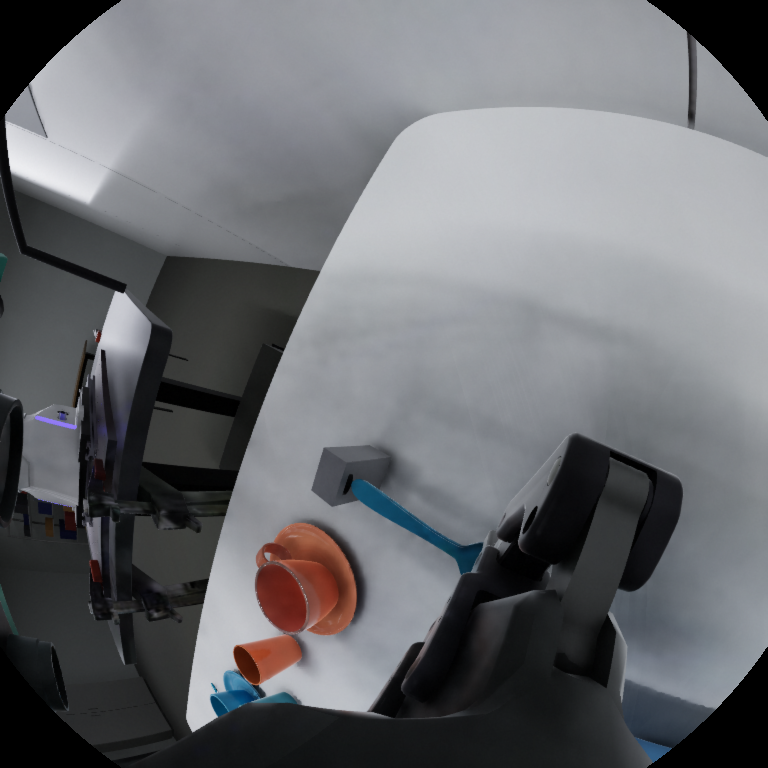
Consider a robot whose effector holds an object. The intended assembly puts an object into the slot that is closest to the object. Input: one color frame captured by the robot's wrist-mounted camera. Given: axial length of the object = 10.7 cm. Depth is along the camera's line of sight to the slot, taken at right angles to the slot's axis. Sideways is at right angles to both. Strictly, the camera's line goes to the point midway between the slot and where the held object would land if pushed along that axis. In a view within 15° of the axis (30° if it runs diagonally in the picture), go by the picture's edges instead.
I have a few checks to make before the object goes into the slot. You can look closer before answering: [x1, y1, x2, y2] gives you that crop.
[320, 440, 420, 540]
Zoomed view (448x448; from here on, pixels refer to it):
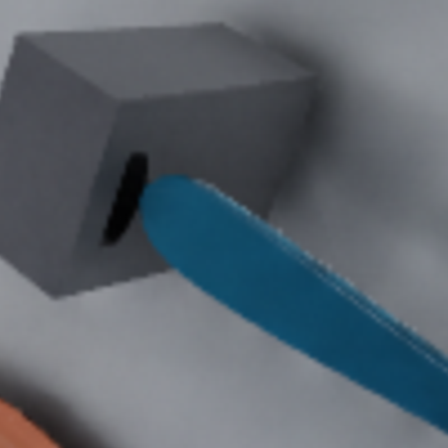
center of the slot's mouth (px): (128, 199)
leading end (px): (147, 194)
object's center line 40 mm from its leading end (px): (395, 352)
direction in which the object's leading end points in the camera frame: [-0.76, -0.31, 0.56]
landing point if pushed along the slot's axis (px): (128, 181)
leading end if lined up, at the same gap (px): (147, 212)

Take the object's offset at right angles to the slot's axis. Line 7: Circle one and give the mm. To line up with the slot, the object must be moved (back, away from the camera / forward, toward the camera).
Back, away from the camera, 2.5 mm

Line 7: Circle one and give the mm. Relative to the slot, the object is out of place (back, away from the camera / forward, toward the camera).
Forward, toward the camera, 2.5 mm
